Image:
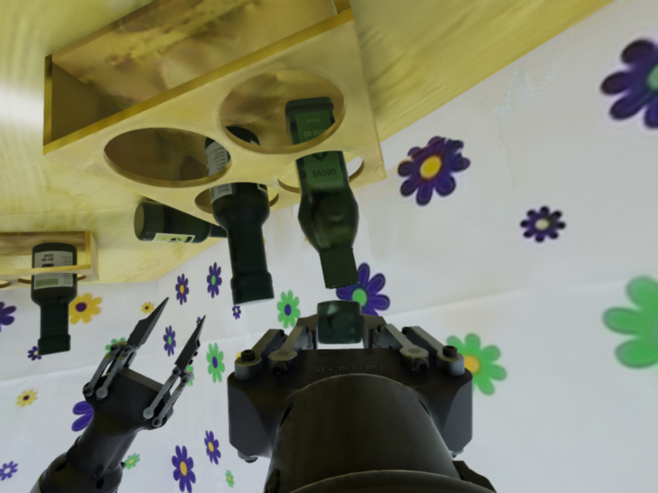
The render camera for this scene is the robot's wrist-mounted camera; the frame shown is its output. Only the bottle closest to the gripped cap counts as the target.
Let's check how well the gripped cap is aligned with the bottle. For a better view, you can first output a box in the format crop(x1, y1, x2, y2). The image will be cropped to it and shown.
crop(260, 260, 360, 360)
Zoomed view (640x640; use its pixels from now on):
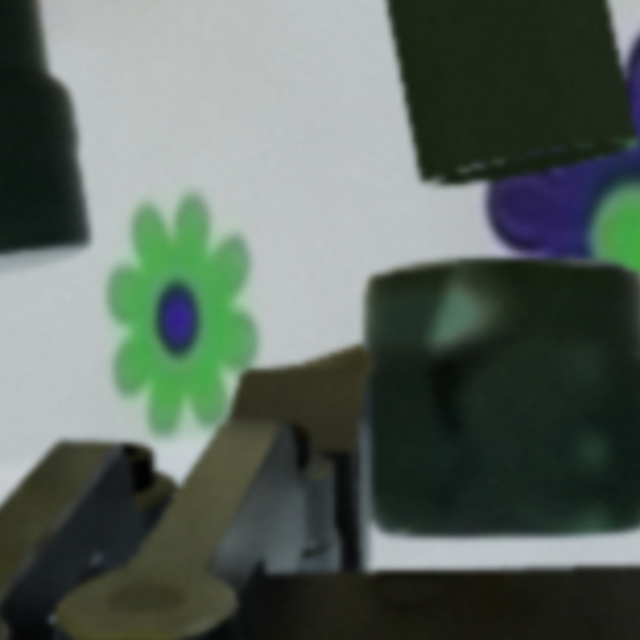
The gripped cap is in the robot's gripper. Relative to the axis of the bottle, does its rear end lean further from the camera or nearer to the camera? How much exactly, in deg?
nearer, 3 degrees
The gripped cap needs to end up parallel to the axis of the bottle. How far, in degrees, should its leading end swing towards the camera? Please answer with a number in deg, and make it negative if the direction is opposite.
3
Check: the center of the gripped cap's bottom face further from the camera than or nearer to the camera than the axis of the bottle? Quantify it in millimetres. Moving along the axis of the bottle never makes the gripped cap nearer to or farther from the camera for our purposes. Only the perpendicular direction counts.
Can't tell exactly from this view: probably between 15.0 mm nearer and 7.0 mm further. I'd look again from closer, or from another side.
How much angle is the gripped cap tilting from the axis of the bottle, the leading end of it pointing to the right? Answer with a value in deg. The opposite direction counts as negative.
10
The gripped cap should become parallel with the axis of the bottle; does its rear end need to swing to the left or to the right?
right
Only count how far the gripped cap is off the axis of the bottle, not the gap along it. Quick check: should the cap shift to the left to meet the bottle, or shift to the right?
It should shift to the right.
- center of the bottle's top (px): (532,164)
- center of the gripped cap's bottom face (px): (504,268)
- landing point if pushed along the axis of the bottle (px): (486,174)
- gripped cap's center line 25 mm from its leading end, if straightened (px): (549,493)
